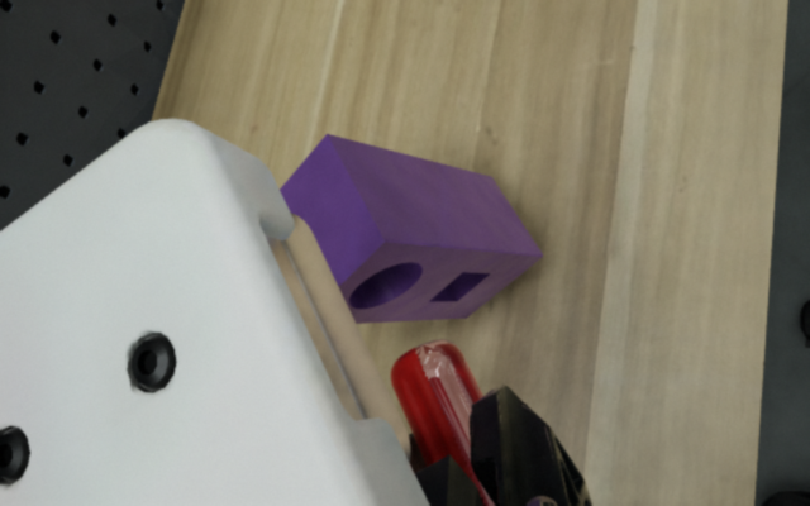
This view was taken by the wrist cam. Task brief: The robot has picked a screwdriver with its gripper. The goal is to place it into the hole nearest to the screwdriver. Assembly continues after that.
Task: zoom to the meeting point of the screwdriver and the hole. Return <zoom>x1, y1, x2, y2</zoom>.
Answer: <zoom>260, 200, 550, 490</zoom>
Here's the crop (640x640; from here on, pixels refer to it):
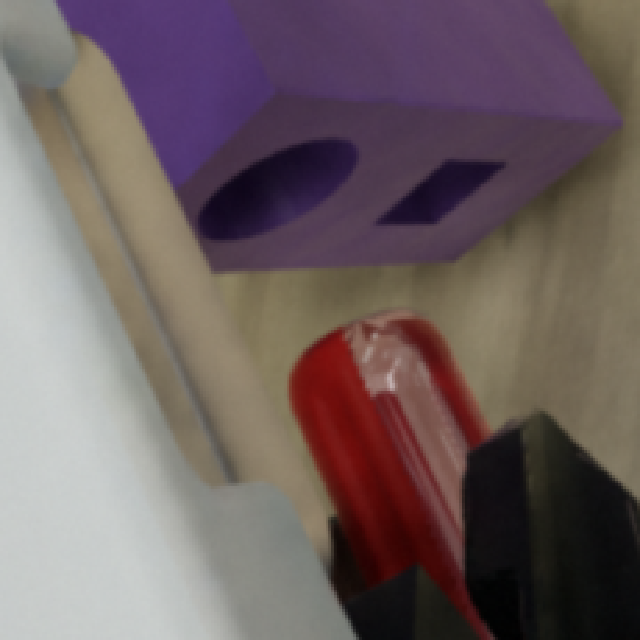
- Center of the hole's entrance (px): (278,191)
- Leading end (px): (352,336)
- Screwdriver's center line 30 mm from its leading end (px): (452,553)
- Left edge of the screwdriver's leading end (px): (288,366)
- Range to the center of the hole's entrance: 19.9 cm
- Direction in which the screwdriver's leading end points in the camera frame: [-0.39, -0.81, 0.43]
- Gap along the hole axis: 2.28 cm
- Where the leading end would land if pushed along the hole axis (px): (277,192)
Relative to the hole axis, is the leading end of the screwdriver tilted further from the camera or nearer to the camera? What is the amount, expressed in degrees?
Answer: Further, 1 degree
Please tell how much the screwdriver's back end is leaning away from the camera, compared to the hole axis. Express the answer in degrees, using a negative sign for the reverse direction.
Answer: -1
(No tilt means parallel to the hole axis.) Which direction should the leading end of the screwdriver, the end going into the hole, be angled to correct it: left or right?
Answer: left
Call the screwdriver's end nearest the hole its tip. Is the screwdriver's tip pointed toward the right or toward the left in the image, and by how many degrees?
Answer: Toward the right, 3°
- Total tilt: 3 degrees
